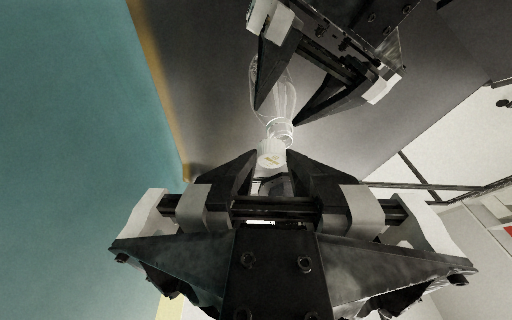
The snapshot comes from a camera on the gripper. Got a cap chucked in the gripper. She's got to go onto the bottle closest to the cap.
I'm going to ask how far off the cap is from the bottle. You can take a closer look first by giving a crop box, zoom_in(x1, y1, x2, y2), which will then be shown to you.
zoom_in(230, 80, 330, 180)
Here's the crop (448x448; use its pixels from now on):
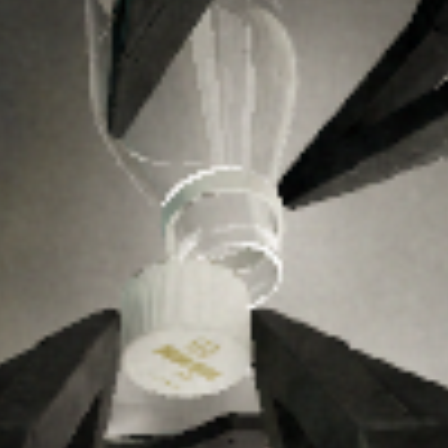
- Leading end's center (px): [184, 300]
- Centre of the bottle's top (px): [232, 279]
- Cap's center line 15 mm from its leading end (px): [185, 352]
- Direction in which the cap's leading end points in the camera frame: [0.05, -0.83, 0.56]
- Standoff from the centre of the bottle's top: 5.0 mm
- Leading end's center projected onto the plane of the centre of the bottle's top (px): [182, 285]

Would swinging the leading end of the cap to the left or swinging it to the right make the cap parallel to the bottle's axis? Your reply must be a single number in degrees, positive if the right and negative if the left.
-6

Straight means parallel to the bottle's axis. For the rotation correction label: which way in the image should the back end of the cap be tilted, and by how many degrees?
Right, 6°
